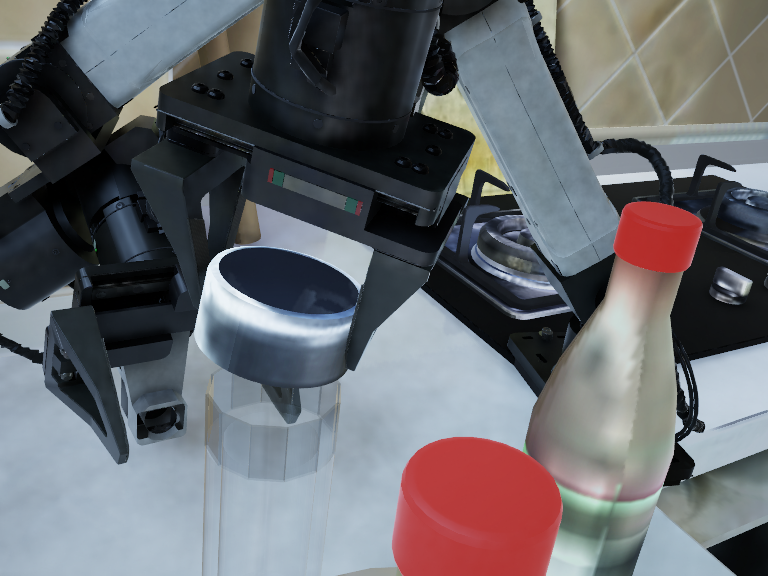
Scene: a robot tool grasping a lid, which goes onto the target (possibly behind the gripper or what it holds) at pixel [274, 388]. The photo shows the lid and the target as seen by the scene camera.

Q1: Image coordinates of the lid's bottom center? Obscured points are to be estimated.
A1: (273, 344)
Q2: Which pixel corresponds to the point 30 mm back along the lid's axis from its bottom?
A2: (289, 281)
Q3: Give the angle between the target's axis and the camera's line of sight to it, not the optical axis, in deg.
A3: 56 degrees
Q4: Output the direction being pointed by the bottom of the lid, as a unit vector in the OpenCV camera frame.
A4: [-0.27, 0.88, 0.38]
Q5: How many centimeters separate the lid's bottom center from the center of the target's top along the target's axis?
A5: 2.49 cm
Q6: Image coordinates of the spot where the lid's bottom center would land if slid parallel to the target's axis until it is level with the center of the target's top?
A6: (270, 393)
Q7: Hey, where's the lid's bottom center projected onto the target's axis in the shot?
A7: (277, 339)
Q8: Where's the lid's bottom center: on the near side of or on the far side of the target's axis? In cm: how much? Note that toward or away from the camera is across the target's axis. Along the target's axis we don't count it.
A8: Near side, 0.40 cm
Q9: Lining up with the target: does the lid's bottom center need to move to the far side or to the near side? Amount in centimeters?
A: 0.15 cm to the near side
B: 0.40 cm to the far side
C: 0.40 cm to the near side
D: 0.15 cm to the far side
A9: B
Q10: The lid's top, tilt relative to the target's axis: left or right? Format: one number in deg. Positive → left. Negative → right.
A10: -9
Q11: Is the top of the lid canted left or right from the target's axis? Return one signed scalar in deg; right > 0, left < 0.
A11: 9
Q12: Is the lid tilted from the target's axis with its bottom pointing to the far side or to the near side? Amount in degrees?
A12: Near side, 1 degree
